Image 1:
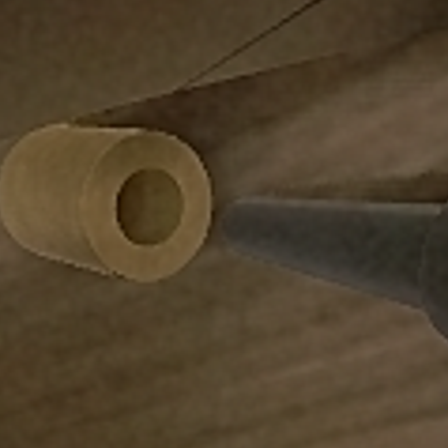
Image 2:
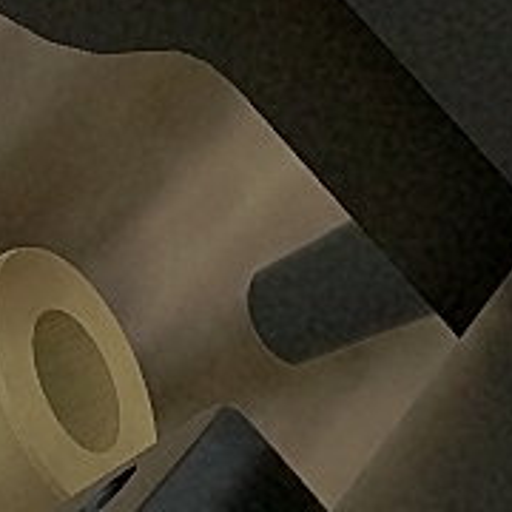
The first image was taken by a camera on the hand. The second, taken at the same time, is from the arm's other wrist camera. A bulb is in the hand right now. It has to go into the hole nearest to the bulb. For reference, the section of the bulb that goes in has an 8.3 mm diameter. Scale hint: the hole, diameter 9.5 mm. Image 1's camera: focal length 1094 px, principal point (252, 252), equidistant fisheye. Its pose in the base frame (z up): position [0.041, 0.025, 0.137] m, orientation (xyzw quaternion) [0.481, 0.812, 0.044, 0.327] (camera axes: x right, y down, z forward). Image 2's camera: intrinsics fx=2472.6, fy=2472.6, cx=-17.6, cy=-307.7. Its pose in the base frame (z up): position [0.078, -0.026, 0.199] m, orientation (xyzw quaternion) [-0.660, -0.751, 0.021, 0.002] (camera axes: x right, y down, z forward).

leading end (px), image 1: (242, 224)
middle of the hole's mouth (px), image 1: (149, 207)
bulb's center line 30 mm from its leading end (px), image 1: (419, 253)
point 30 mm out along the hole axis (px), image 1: (309, 234)
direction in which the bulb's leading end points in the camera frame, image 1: [-0.55, -0.11, 0.83]
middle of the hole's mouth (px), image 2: (76, 380)
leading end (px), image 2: (269, 322)
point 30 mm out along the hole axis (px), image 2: (486, 197)
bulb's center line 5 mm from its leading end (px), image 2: (333, 292)
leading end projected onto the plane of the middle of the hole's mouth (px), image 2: (120, 388)
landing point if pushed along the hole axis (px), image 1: (187, 215)
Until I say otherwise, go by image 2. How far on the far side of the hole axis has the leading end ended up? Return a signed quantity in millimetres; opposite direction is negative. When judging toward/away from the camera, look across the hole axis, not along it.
5
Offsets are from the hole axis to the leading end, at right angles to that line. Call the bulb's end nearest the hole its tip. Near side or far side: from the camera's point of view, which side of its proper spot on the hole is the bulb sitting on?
Far side
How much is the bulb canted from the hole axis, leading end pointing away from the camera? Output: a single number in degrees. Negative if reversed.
3
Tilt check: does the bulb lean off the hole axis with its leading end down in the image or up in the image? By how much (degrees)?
down, 1°
